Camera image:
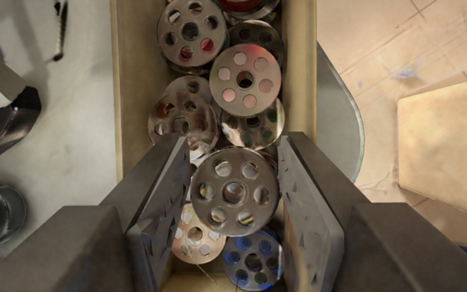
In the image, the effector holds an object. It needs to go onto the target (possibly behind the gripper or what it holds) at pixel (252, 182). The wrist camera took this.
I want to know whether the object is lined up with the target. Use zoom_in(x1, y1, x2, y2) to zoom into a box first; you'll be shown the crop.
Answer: zoom_in(170, 70, 340, 240)
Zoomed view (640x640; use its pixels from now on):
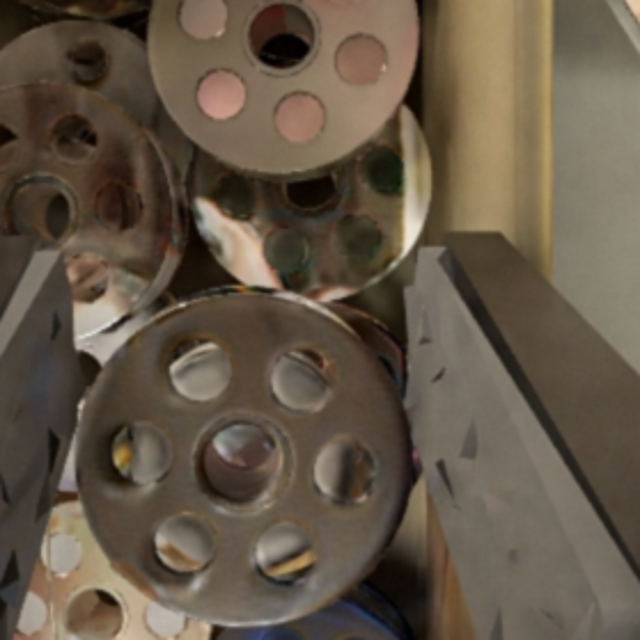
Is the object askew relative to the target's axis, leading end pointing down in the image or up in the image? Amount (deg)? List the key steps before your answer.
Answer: Leading end at [245, 432]
10 mm back along its center line: [243, 460]
If it were straight, that would be at [235, 455]
The difference has a component of 4.6 px down in the image
At about 12.74 px/mm, that's 4.6 / 12.74 = 0.4 mm
Its rear end leans asin(0.4 / 10) = 2° that way, so its leading end points up in the image
Final answer: 2 degrees up
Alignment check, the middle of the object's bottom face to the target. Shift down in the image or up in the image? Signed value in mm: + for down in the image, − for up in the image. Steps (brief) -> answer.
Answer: Leading end at [245, 432], target at [310, 423]
Gap along the axis ≈ 18.3 mm
Pushed straight on, it lands at [258, 401]
Its miss has a component of 21.5 px up in the image
Scale that way ≈ 9.16 px/mm
Offset = 21.5 / 9.16 = 2.3 mm
Final answer: 2.3
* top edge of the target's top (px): [310, 301]
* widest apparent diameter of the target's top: 244 px
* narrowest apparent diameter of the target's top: 238 px
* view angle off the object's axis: 13 degrees
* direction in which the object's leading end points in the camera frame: [0.02, -0.06, 1.00]
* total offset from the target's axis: 6.1 mm
